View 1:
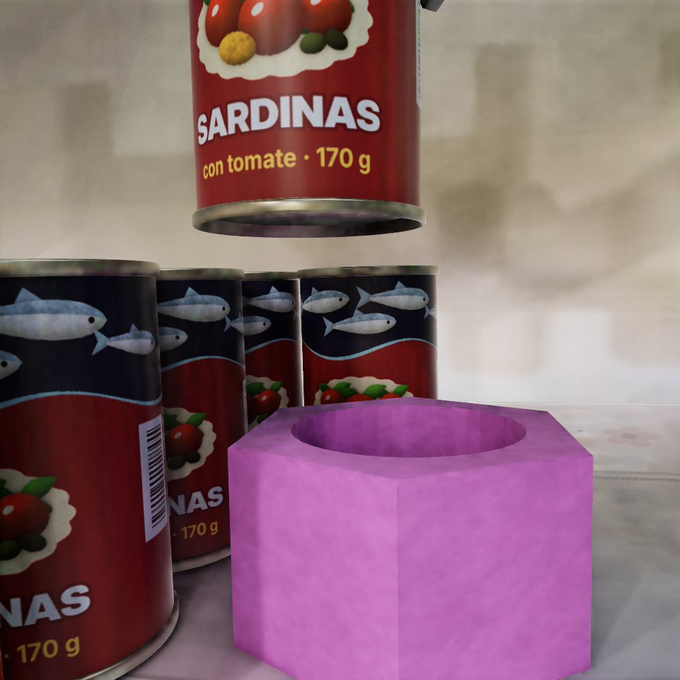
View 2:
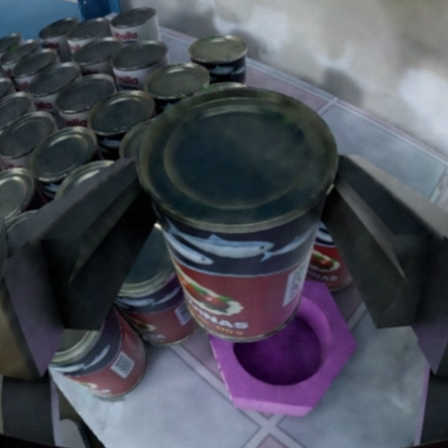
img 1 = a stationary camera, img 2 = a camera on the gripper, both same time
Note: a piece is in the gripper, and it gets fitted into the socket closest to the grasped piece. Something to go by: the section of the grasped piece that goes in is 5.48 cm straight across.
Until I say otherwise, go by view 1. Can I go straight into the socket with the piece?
No. Shift the piece 22.7 mm to the right and 4.0 mm further from the camera. Then slide it straight in.
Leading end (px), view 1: [310, 228]
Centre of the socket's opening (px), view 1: [406, 426]
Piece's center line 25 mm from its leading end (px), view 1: [308, 120]
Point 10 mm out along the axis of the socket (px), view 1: [405, 386]
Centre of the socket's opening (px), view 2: [281, 336]
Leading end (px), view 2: [243, 285]
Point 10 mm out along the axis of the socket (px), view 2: [283, 330]
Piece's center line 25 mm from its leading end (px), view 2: [241, 259]
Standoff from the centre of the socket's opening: 49.1 mm
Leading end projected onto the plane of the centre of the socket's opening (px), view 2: [244, 322]
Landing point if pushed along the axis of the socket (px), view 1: [314, 430]
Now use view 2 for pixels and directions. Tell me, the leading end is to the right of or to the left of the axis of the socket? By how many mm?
22.1 mm left
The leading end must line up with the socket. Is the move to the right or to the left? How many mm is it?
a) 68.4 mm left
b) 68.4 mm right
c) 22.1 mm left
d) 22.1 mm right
d
